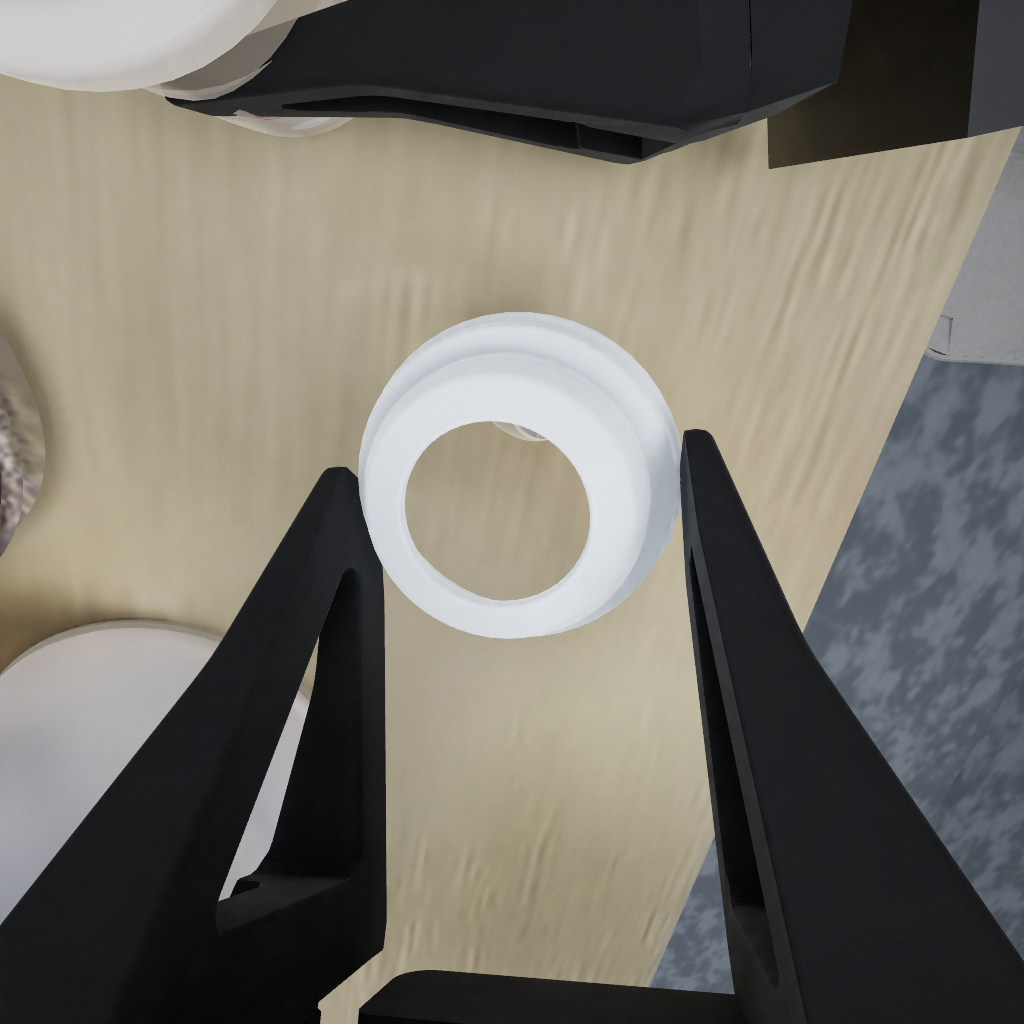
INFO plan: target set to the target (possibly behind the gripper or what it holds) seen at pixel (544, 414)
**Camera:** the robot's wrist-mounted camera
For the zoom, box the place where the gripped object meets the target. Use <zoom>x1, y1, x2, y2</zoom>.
<zoom>320, 200, 850, 730</zoom>
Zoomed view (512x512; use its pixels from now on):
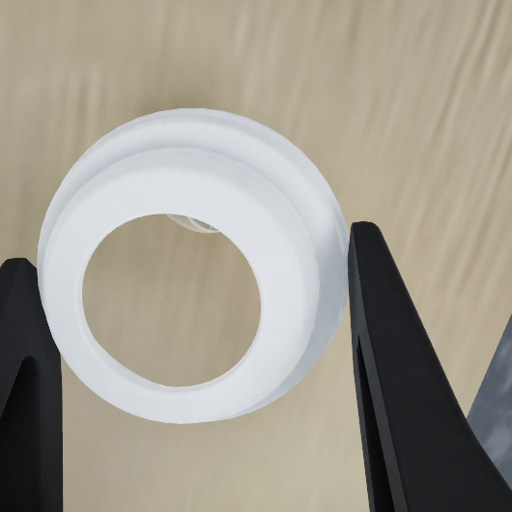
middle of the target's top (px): (217, 206)
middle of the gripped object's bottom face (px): (194, 266)
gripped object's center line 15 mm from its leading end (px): (178, 290)
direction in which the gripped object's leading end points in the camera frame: [0.16, -0.28, 0.95]
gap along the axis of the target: 11.3 mm
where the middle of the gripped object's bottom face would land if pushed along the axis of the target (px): (191, 244)
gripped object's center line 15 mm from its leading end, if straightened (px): (198, 303)
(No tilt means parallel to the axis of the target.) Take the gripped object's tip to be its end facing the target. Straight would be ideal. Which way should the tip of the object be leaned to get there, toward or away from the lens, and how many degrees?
Toward the lens, 10°
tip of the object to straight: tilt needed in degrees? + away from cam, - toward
-10°
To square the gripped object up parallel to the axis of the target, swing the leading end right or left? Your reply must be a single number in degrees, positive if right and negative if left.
-9
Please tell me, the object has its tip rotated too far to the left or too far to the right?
Too far to the right.
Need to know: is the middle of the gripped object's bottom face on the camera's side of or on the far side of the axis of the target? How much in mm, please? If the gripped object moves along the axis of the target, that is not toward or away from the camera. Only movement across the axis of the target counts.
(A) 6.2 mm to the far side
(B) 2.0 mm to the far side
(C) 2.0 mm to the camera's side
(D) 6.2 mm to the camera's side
A
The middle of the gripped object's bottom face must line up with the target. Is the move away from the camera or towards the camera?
towards
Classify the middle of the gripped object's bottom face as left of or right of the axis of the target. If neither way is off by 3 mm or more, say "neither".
left
